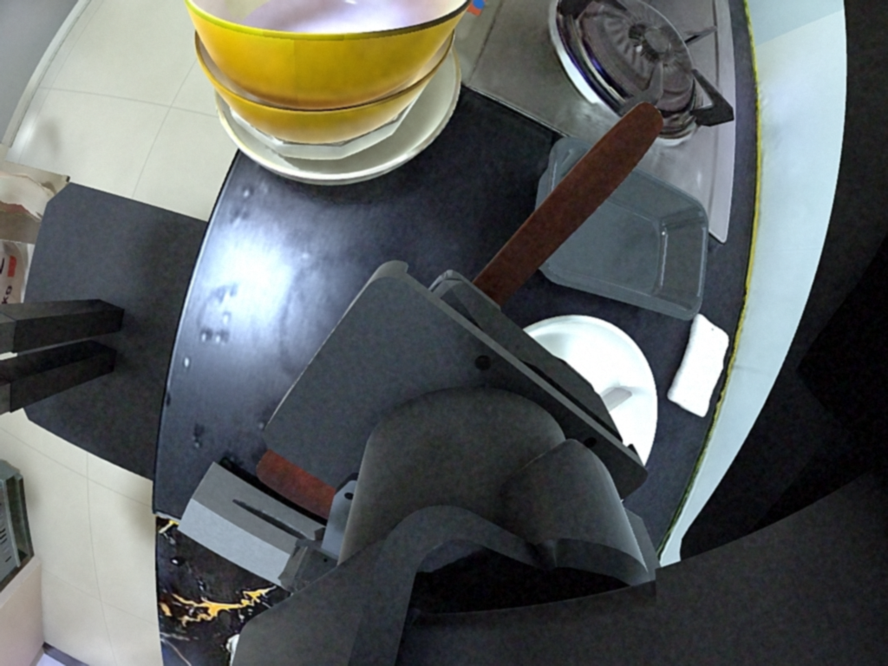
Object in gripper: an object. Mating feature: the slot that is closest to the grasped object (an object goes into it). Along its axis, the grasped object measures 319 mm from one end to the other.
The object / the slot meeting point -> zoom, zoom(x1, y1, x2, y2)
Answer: zoom(150, 200, 580, 630)
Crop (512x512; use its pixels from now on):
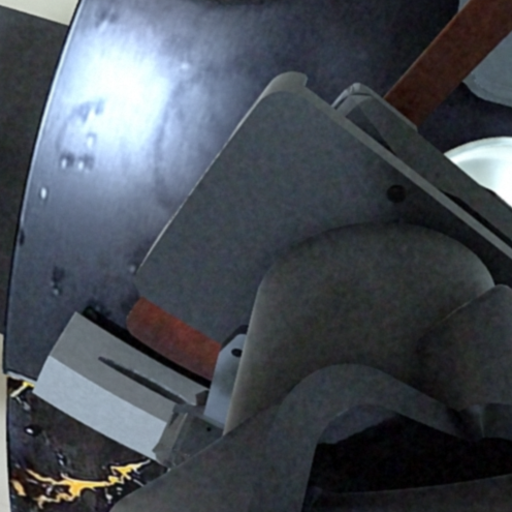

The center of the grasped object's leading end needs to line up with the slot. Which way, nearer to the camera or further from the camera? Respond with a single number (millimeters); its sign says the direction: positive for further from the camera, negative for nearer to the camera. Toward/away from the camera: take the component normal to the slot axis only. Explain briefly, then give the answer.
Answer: Leading end at [171, 360], slot at [155, 386]
Gap along the axis ≈ 19.1 mm
Pushed straight in, it lands at [159, 376]
Its miss has a component of 10.2 px further from the camera
Scale that way ≈ 1.16 px/mm
Offset = 10.2 / 1.16 = 8.8 mm
Answer: -8.8

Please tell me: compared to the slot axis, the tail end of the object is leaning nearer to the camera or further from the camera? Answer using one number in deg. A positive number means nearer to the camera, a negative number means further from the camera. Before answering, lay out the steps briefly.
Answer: If it were straight, the object would be seen about 44° from end-on
It's seen about 38° from end-on
Its tail end leans 44 - 38 = 6° nearer to the camera, so its leading end points further from the camera
Answer: 6

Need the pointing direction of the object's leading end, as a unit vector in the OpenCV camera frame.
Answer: [-0.64, 0.69, 0.33]
